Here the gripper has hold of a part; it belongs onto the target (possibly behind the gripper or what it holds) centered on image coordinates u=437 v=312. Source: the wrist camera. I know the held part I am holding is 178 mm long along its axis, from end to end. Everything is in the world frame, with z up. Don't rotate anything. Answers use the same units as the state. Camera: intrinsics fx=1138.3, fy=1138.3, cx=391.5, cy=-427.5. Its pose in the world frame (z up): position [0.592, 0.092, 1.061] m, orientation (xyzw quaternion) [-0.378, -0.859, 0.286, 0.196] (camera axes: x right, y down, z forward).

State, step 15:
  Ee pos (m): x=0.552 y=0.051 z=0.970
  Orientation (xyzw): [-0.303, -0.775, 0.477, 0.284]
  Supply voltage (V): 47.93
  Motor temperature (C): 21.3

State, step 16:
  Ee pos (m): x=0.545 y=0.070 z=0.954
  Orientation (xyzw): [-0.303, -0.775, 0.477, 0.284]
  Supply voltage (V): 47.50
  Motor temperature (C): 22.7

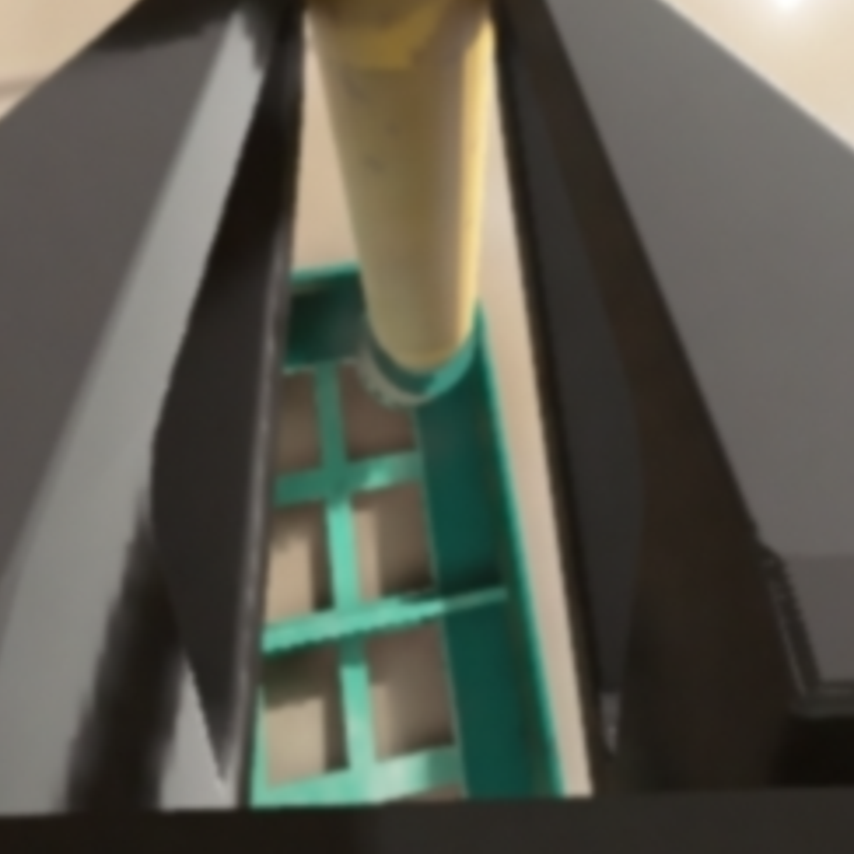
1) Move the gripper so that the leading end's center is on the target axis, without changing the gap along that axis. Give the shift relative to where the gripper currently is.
x=-0.003 y=0.003 z=0.000
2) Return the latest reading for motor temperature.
22.7 C
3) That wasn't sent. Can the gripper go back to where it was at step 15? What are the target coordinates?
x=0.552 y=0.051 z=0.970
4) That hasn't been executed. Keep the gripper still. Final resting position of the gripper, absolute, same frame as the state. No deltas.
x=0.545 y=0.070 z=0.954
